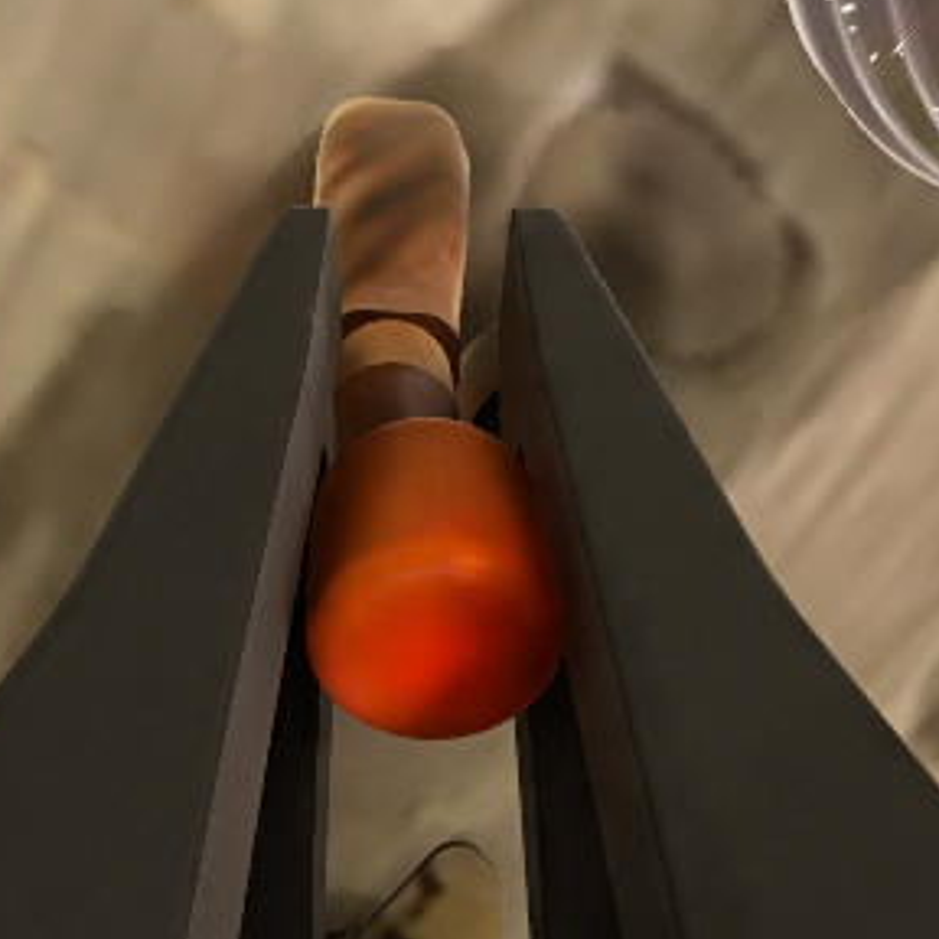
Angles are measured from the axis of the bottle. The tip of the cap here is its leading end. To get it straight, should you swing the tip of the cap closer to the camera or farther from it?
farther
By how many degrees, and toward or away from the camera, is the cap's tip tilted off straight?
2 degrees, toward the camera.
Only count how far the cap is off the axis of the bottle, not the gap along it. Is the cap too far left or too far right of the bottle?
right
